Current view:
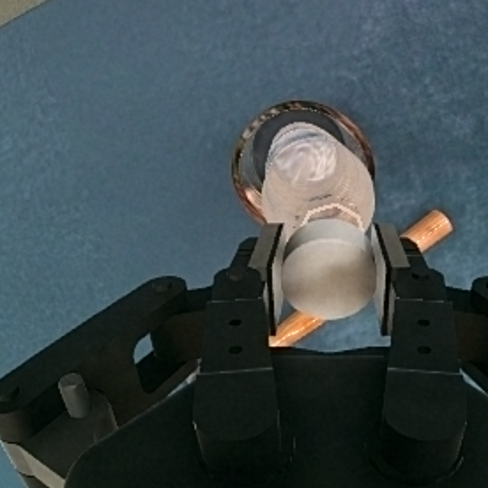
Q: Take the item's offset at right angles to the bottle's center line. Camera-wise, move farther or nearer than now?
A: Nearer
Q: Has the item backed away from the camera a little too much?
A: Yes
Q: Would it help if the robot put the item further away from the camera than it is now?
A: No
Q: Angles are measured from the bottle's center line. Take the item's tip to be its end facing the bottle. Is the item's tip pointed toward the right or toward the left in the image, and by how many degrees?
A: Toward the right, 7.8°
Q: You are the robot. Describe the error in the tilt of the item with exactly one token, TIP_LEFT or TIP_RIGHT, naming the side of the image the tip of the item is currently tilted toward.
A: TIP_RIGHT
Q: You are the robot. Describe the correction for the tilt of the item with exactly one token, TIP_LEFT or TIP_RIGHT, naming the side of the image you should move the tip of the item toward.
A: TIP_LEFT
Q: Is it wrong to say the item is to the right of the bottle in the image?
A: Yes
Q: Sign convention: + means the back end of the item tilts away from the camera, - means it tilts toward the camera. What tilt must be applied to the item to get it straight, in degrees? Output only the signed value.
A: -9.0
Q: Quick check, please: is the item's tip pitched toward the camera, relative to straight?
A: Yes
